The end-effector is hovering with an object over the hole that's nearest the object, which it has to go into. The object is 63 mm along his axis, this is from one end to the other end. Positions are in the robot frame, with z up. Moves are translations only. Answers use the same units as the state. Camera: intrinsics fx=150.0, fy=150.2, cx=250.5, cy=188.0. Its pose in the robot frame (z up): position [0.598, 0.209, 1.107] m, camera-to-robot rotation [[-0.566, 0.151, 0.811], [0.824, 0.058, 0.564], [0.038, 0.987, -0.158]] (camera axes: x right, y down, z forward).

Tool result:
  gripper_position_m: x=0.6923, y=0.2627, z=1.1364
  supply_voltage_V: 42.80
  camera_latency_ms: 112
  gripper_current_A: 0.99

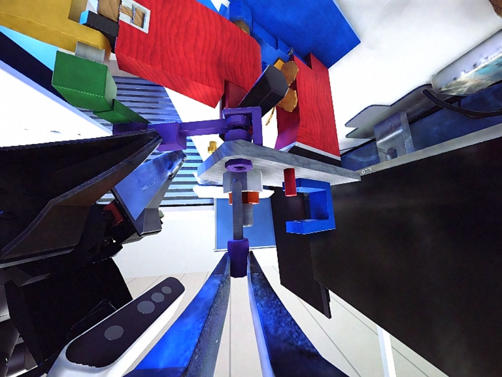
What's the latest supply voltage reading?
42.80 V

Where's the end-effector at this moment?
x=0.6923, y=0.2627, z=1.1364
